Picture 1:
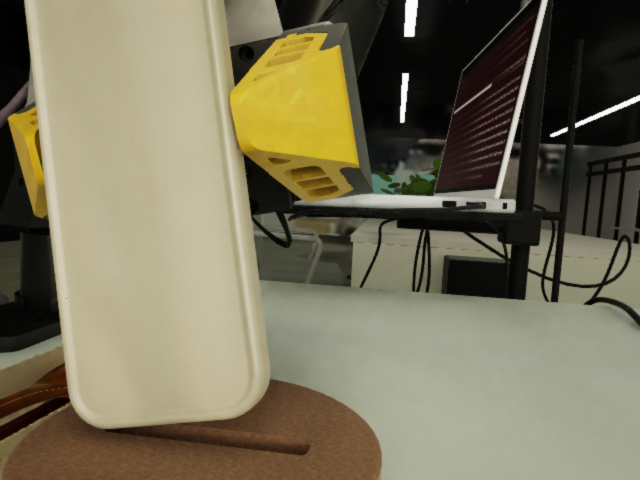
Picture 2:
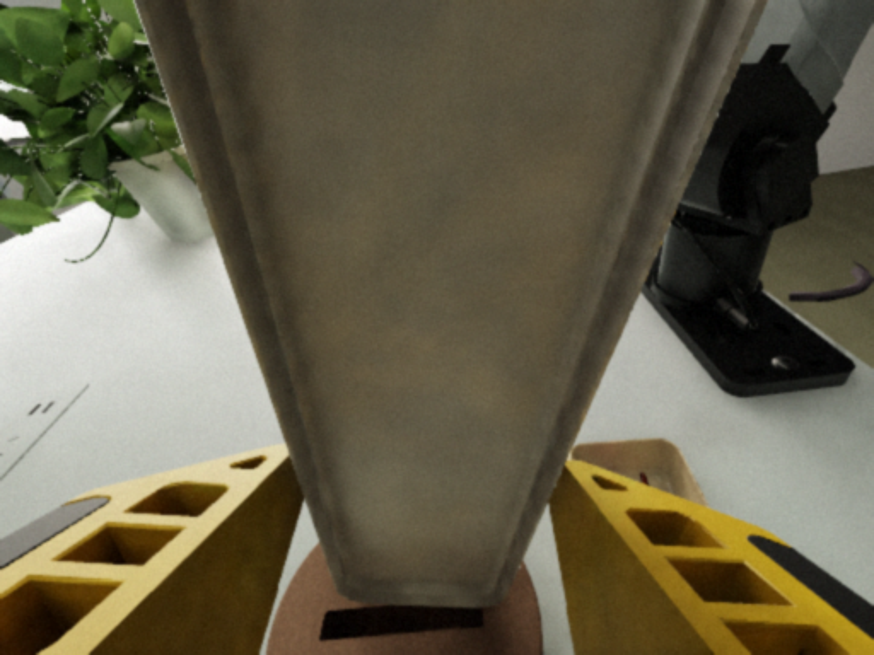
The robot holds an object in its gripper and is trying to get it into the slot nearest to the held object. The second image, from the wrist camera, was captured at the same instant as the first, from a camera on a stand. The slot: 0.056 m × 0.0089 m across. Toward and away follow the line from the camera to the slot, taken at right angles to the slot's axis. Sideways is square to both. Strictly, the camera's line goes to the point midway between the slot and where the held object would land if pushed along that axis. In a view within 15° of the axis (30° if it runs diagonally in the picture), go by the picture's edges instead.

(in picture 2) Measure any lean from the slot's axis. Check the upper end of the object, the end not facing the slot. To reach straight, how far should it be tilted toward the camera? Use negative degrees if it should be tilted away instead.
-10°
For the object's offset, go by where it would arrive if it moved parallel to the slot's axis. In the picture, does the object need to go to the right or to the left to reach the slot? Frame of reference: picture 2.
It needs to go to the left.
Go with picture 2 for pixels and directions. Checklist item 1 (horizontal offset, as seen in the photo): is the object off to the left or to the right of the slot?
Right
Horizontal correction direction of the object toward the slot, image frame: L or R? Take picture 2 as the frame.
L
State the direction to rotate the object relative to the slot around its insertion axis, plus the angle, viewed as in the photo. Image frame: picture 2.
counterclockwise, 3°
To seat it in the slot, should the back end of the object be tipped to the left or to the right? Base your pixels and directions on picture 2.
left
